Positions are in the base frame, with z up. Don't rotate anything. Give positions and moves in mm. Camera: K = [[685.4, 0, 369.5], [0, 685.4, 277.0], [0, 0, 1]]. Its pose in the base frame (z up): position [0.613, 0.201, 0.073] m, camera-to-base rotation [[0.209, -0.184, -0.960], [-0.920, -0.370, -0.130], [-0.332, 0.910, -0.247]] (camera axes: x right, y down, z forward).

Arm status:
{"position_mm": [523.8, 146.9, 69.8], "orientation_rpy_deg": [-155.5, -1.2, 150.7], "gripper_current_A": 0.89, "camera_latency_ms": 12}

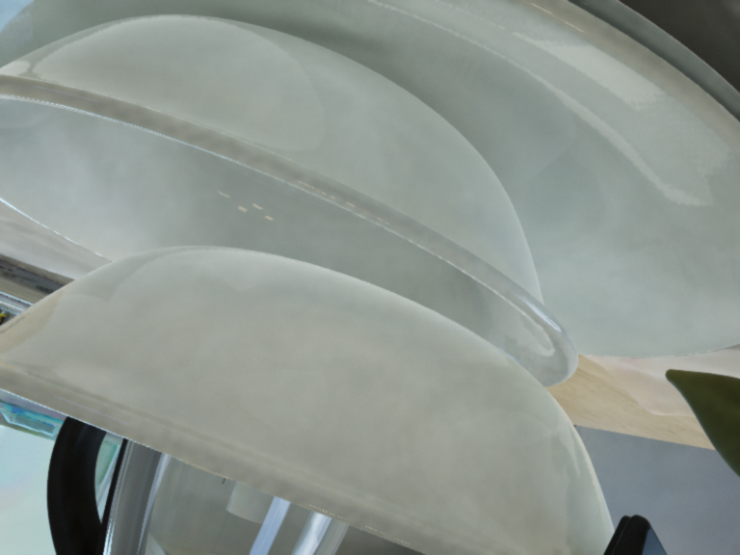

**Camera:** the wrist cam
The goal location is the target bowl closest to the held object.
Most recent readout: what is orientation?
[-155.5, -1.2, 150.7]

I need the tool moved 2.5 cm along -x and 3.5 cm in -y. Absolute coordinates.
[498.8, 111.9, 69.8]

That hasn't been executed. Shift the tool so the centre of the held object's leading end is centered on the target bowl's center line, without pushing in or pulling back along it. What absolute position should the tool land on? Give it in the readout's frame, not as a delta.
[519.5, 170.7, 69.8]
